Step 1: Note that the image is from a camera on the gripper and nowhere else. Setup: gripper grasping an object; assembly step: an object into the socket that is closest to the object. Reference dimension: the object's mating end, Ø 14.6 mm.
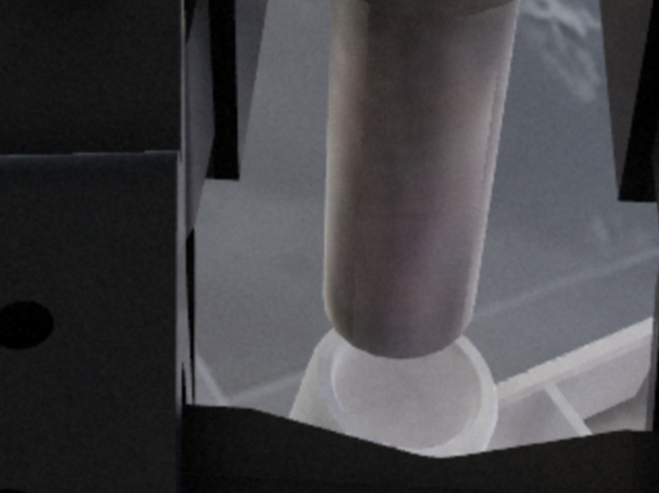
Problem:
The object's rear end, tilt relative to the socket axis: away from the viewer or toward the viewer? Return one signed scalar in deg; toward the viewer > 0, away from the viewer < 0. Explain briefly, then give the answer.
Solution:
If it were straight, the object would be seen about 40° from end-on
It's seen about 35° from end-on
Its rear end leans 40 - 35 = 5° toward the viewer, so its lower end points away from the viewer
So: 5

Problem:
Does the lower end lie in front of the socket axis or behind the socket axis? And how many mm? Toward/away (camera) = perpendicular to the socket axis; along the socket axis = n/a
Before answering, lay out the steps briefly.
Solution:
Lower end at [397, 310], socket at [406, 382]
Gap along the axis ≈ 12.9 mm
Pushed straight in, it lands at [368, 386]
Its miss has a component of 18.2 px toward the viewer
Scale that way ≈ 7.83 px/mm
Offset = 18.2 / 7.83 = 2.3 mm
So: In front, 2.3 mm

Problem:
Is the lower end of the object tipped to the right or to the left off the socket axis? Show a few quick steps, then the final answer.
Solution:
Lower end at [397, 310]
30 mm back along its center line: [422, 106]
If it were straight, that would be at [479, 100]
The difference has a component of 50.8 px to the left
At about 11.83 px/mm, that's 50.8 / 11.83 = 4.3 mm
Its rear end leans asin(4.3 / 30) = 8° that way, so its lower end points to the right
So: Right

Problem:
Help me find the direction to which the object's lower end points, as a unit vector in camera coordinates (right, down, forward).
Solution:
[-0.05, 0.65, 0.76]

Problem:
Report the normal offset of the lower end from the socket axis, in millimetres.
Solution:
4.2 mm
